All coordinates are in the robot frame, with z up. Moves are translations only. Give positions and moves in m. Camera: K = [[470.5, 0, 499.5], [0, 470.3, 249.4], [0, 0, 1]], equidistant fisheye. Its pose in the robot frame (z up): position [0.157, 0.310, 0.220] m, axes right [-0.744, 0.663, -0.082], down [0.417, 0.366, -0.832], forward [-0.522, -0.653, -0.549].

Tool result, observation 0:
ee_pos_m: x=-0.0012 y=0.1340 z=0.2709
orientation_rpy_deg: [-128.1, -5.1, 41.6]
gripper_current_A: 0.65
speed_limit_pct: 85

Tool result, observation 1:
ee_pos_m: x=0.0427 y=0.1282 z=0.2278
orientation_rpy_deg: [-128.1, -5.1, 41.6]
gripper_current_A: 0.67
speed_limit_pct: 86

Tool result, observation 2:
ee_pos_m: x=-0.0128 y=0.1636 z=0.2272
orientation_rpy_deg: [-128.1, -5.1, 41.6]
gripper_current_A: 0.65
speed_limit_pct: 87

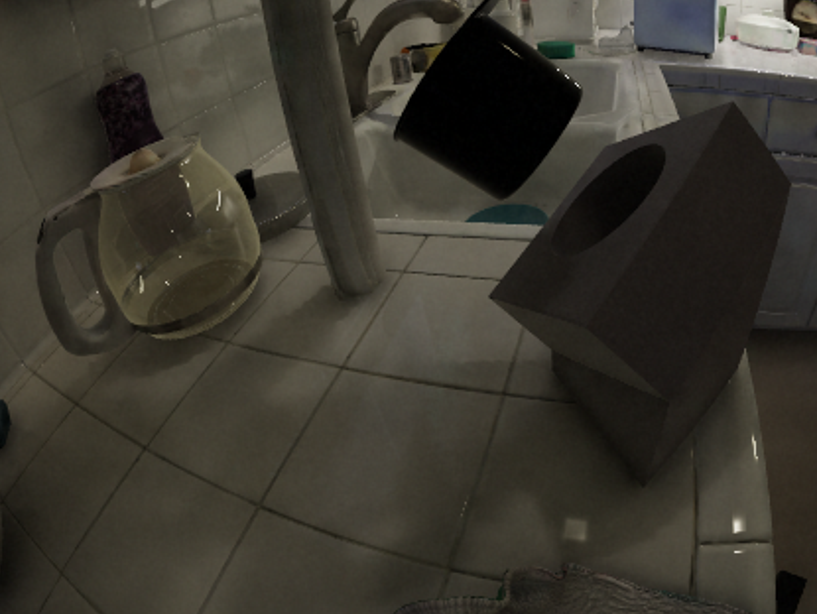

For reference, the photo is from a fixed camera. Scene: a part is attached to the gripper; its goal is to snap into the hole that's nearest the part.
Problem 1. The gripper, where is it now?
x=-0.0128 y=0.1636 z=0.2272
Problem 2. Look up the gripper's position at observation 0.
x=-0.0012 y=0.1340 z=0.2709
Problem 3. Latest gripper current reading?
0.65 A
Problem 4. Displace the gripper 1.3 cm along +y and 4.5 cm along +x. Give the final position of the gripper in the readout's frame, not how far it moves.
x=0.0322 y=0.1766 z=0.2272
